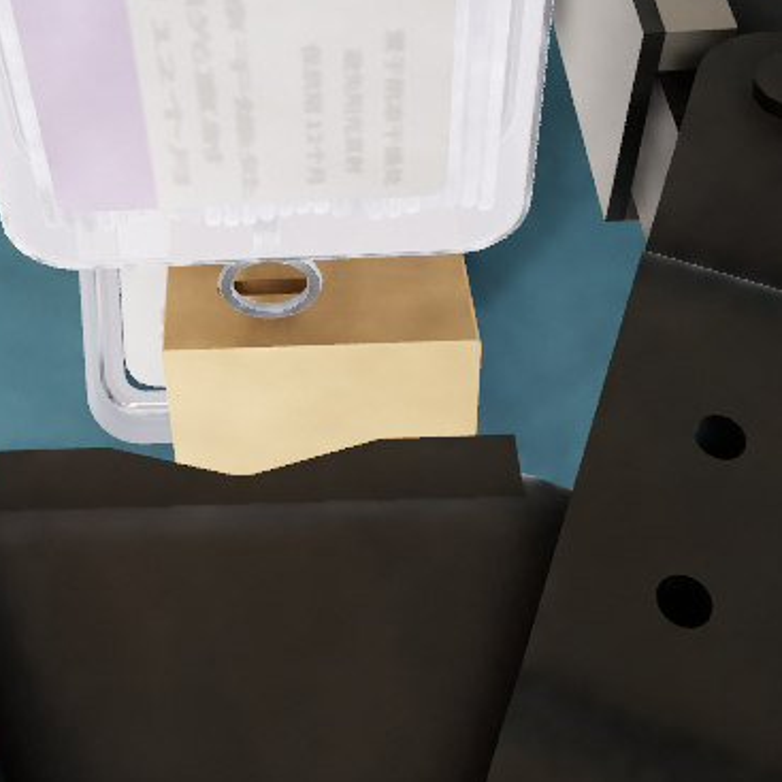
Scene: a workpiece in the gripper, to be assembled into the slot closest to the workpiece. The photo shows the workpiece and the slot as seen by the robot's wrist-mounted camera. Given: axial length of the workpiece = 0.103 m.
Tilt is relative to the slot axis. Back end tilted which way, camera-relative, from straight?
Toward the camera.

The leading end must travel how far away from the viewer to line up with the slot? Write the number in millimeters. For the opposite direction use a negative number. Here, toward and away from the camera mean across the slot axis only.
+6.2

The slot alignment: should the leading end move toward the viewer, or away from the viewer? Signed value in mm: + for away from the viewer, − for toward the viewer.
+6.2
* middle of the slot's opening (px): (269, 286)
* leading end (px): (272, 315)
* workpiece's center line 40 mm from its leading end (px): (253, 78)
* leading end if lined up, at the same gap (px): (268, 280)
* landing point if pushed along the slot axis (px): (273, 321)
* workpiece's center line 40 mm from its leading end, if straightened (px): (255, 52)
